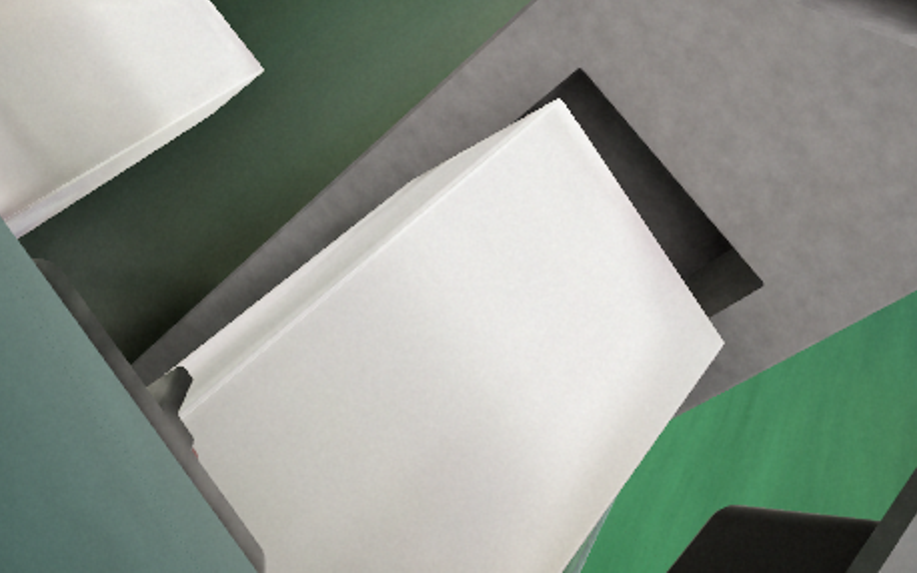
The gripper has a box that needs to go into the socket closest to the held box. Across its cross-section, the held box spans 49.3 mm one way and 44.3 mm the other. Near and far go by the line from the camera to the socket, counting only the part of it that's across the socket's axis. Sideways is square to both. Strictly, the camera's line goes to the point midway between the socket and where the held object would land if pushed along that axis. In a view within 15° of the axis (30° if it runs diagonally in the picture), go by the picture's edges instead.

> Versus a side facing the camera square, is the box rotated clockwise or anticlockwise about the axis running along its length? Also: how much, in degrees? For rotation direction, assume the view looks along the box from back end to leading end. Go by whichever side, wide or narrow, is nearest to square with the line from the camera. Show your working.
Across its leading end, its midline runs from (477, 143) to (631, 368)
Square to the camera, that would run from (457, 161) to (656, 356)
So it's rolled about 17° clockwise
Answer: Clockwise, 17°

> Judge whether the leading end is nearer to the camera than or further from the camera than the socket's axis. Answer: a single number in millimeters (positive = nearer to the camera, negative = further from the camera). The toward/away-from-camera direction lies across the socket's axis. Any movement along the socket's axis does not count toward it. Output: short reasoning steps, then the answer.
Leading end at (555, 257), socket at (582, 240)
Gap along the axis ≈ 10.1 mm
Pushed straight in, it lands at (573, 232)
Its miss has a component of 1.2 px nearer to the camera
Scale that way ≈ 4.52 px/mm
Offset = 1.2 / 4.52 = 0.3 mm
Answer: 0.3

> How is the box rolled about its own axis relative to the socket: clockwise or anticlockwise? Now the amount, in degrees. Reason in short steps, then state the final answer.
Across its leading end, its midline runs from (477, 143) to (631, 368)
Matched to the socket, that would run from (468, 150) to (642, 364)
So it's rolled about 7° clockwise
Answer: Clockwise, 7°

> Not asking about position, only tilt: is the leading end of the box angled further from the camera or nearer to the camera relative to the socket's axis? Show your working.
Leading end at (555, 257)
50 mm back along its center line: (376, 438)
If it were straight, that would be at (436, 421)
The difference has a component of 58.8 px further from the camera
At about 4.97 px/mm, that's 58.8 / 4.97 = 11.8 mm
Its back end leans asin(11.8 / 50) = 14° that way, so its leading end points nearer to the camera
Answer: Nearer

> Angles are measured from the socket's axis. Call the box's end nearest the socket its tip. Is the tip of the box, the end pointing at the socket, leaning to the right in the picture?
Yes

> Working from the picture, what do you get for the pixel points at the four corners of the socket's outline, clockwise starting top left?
(419, 200), (580, 66), (765, 285), (583, 391)

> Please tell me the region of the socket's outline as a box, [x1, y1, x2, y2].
[419, 66, 765, 391]

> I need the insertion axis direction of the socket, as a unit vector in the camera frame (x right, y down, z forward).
[0.40, -0.39, 0.83]

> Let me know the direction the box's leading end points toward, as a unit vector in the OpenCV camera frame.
[0.58, -0.48, 0.66]
